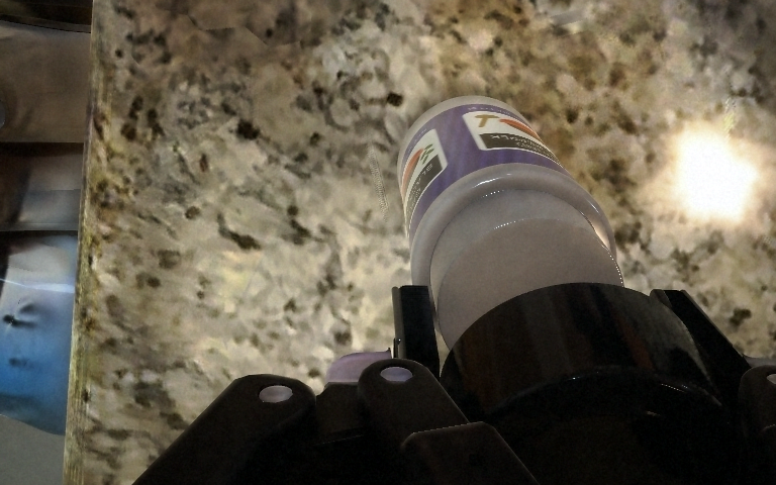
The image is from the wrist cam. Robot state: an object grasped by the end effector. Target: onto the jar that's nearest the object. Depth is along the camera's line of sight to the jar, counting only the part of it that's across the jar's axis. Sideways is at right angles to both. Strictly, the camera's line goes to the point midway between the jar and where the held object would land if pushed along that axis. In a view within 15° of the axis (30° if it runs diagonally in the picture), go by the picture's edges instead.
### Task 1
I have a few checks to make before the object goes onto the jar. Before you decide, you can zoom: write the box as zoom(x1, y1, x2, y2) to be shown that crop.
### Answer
zoom(376, 85, 776, 485)
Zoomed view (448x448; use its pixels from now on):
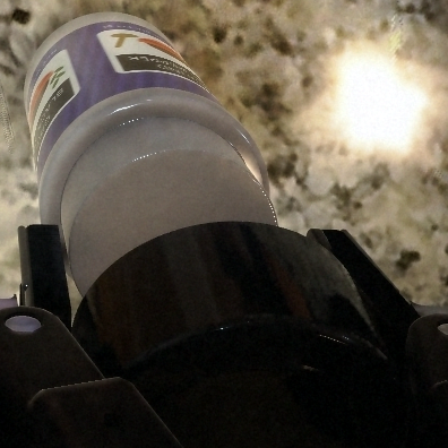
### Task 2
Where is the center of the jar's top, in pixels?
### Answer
(174, 248)
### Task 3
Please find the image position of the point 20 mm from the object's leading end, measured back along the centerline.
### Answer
(243, 438)
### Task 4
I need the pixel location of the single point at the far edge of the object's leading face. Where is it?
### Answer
(256, 426)
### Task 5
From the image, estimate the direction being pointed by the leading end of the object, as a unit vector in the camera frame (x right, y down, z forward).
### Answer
[-0.01, -0.54, 0.84]
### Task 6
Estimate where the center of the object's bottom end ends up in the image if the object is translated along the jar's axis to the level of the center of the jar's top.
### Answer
(178, 258)
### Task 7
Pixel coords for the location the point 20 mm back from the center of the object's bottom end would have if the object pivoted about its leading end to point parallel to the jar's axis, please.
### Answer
(248, 416)
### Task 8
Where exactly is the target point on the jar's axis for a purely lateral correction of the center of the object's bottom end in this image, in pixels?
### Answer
(208, 326)
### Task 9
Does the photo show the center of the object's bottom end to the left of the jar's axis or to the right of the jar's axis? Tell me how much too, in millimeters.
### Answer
0.0 mm
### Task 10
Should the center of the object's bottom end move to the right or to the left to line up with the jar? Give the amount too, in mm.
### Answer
0.0 mm
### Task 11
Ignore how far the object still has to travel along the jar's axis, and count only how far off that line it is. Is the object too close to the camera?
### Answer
No.
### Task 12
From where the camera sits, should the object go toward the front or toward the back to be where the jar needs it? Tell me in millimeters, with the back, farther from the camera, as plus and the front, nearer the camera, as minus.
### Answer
-2.2 mm
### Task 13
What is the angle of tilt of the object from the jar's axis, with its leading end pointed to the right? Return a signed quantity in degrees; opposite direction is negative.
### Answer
5
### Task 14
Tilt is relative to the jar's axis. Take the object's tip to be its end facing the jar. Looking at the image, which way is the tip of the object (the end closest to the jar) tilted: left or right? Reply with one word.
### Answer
right
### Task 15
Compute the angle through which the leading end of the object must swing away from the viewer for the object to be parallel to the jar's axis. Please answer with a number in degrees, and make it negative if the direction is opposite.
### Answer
10
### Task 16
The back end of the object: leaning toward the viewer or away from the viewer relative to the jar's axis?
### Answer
away
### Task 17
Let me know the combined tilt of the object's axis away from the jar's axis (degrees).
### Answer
11°
